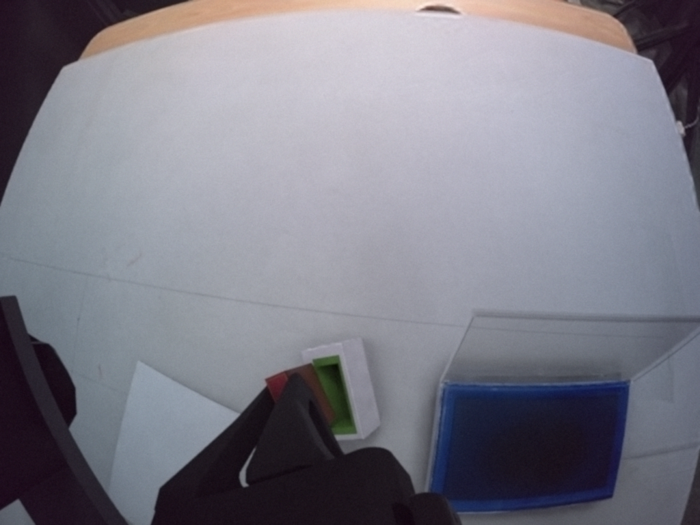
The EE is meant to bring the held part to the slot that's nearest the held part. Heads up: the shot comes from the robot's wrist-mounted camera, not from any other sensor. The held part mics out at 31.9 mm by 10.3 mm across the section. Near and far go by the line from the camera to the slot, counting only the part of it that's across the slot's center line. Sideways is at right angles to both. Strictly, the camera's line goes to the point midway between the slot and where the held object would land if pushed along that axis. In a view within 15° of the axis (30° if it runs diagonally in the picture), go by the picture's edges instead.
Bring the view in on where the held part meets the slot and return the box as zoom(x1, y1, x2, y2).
zoom(230, 300, 390, 460)
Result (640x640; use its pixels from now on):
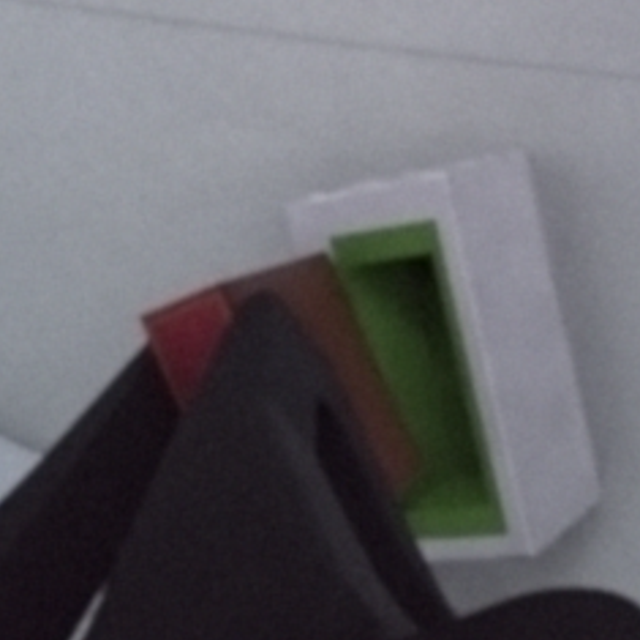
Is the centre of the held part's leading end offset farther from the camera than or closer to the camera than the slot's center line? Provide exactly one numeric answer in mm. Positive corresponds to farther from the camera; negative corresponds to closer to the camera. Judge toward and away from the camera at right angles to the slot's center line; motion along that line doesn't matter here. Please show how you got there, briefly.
Leading end at (343, 371), slot at (417, 386)
Gap along the axis ≈ 4.7 mm
Pushed straight in, it lands at (361, 363)
Its miss has a component of 38.7 px farther from the camera
Scale that way ≈ 6.1 px/mm
Offset = 38.7 / 6.1 = 6.3 mm
So: 6.3
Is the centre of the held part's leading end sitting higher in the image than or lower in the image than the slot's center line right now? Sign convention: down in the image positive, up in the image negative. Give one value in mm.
-6.2
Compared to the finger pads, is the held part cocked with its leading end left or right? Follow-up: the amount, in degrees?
Hard to tell from this view: somewhere between 27 degrees left and 23 degrees right. I'd look again from closer, or from another side.
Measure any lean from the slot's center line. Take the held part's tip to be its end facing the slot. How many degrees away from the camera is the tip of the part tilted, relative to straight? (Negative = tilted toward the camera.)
18°
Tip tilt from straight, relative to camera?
18° away from the camera.
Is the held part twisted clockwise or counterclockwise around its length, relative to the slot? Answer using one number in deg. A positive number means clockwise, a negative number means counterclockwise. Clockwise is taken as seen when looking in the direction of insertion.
-12
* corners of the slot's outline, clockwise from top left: (344, 266), (432, 251), (491, 506), (403, 512)
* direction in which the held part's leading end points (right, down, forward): [0.17, 0.19, 0.97]
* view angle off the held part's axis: 18 degrees
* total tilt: 18 degrees
